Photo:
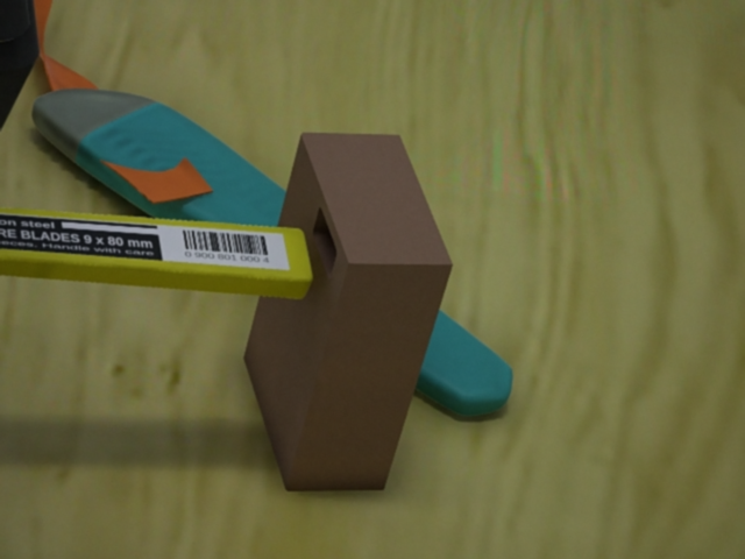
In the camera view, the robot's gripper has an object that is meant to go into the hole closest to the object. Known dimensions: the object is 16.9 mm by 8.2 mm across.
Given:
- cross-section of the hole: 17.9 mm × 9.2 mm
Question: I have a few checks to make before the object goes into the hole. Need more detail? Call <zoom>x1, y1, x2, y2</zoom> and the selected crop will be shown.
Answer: <zoom>90, 120, 400, 430</zoom>
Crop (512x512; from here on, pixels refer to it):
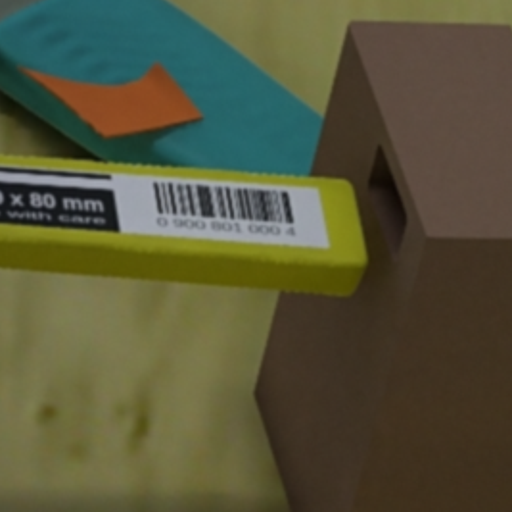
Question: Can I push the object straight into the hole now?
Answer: Not yet. Swing the object's tail end 3° toward the bottom of the picture, pivoting on its leading end. Turn it 11° counterclockwise, as seen from its tail end. Shift the object 5.2 mm toward the top of the picture and 6.0 mm to the near side. Then guide it straight in.
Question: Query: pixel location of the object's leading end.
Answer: (354, 238)
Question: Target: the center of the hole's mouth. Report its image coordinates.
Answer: (387, 203)
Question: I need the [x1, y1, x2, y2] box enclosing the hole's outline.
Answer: [366, 140, 408, 266]
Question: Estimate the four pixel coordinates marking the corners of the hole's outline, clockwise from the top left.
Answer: (379, 140), (408, 218), (394, 266), (366, 188)
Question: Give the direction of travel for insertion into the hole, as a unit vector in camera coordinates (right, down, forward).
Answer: [0.94, 0.01, 0.33]
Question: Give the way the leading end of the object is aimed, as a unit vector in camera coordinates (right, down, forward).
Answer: [0.93, 0.07, 0.36]
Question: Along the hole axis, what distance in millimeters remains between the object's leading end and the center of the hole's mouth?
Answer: 3.1 mm
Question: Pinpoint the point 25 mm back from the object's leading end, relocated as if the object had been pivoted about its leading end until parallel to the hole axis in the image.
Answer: (191, 236)
